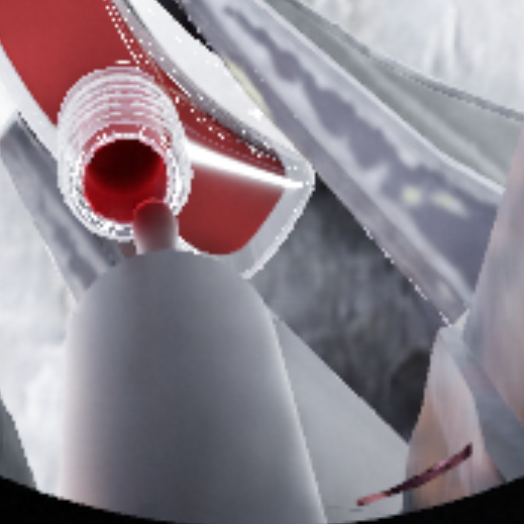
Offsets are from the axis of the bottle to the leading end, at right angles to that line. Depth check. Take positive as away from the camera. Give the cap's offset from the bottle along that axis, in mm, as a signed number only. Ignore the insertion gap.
+3.0
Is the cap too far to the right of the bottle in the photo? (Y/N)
Y
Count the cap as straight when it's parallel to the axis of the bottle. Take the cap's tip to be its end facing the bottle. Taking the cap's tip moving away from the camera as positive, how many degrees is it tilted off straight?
2°
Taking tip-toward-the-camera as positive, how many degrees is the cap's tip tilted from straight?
-2 degrees
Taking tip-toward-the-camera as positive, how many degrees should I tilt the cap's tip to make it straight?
2 degrees
